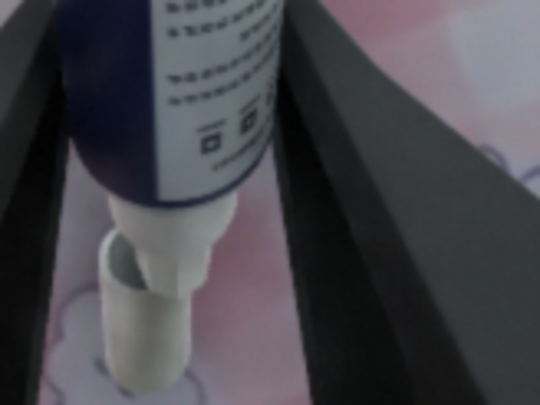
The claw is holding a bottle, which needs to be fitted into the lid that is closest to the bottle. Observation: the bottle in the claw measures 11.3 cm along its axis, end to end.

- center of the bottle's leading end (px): (174,256)
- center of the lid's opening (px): (145,253)
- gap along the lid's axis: 5.0 mm
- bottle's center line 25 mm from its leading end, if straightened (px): (172,134)
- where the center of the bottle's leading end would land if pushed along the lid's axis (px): (174,280)
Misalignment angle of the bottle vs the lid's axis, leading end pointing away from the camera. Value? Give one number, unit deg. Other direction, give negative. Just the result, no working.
19
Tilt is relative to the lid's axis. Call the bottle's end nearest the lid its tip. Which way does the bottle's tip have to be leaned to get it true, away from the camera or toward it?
Toward
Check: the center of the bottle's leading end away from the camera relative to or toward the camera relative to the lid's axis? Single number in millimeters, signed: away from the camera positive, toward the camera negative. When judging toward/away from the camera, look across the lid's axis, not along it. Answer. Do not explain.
-6.0
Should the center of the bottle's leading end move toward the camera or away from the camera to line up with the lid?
away
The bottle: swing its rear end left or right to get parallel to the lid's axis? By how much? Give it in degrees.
1 degree right
